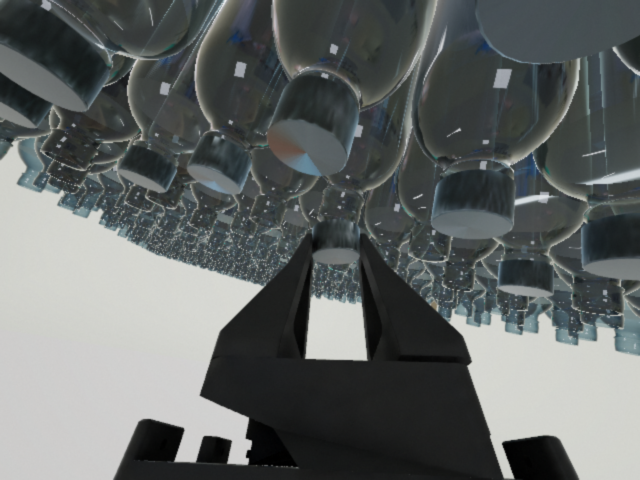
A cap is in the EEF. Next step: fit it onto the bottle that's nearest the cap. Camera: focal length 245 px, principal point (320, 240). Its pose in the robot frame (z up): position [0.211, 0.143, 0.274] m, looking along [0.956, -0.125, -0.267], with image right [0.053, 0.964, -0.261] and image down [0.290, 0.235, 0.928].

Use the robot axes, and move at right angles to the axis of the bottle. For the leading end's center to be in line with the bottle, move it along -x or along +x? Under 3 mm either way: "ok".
ok
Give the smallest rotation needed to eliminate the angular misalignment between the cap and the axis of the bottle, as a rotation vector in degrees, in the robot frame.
[14, 7, 0]
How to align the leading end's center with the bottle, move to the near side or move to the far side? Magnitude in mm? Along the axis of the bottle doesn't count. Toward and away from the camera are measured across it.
0 mm
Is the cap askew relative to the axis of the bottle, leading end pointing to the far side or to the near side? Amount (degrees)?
7.8 deg to the far side
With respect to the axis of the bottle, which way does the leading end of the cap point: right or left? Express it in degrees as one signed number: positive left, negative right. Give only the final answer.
+13.8
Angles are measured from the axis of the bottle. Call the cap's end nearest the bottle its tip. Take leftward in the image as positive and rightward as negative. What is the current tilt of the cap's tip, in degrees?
13.8°
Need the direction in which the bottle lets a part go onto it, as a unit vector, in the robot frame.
[0.00, 0.00, -1.00]
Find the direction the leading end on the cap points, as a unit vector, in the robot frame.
[0.11, -0.25, -0.96]
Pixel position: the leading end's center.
(335, 230)
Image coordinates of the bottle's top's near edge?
(338, 215)
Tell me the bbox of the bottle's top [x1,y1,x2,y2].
[317, 213, 356, 231]
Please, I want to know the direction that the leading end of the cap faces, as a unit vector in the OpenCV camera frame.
[0.02, -0.92, 0.40]
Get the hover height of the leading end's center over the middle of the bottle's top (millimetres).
5
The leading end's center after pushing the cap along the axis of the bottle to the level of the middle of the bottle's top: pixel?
(337, 223)
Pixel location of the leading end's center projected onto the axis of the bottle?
(334, 230)
